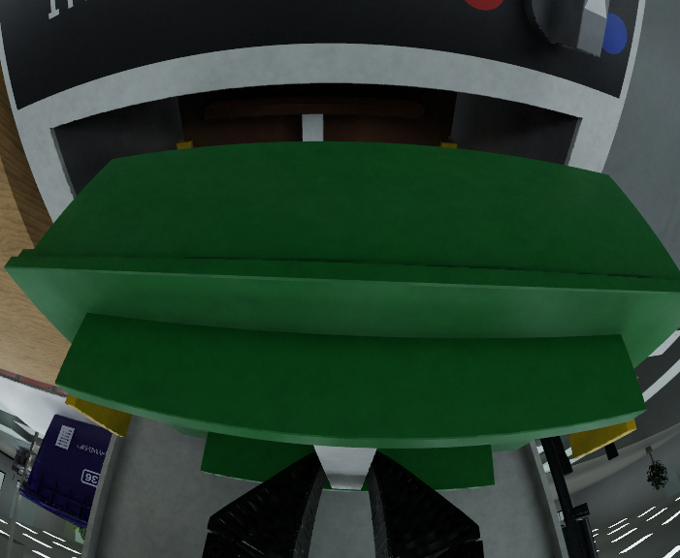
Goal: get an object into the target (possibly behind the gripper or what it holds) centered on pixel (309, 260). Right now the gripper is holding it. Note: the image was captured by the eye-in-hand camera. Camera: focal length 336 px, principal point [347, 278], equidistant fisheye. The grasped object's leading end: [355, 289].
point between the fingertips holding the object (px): [348, 440]
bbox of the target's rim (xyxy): [49, 117, 582, 352]
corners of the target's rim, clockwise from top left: [49, 128], [582, 117], [486, 350], [153, 352]
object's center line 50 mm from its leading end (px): [350, 390]
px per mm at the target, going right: 1.9
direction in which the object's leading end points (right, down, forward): [0.05, -0.75, 0.66]
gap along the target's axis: 21.4 mm
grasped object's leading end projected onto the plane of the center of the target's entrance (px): [352, 260]
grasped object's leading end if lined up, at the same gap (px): [307, 290]
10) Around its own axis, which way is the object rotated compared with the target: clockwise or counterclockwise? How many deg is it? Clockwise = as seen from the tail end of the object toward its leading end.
counterclockwise, 1 degree
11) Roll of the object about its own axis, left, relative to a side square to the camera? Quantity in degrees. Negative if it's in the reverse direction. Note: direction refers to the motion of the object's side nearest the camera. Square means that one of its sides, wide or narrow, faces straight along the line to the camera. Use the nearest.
1
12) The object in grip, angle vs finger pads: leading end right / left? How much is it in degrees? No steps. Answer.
0 degrees
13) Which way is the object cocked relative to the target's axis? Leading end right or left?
right
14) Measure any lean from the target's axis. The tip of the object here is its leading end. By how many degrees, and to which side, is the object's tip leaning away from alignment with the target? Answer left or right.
5 degrees, right
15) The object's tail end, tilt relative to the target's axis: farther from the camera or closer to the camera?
farther
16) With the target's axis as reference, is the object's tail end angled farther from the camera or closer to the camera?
farther
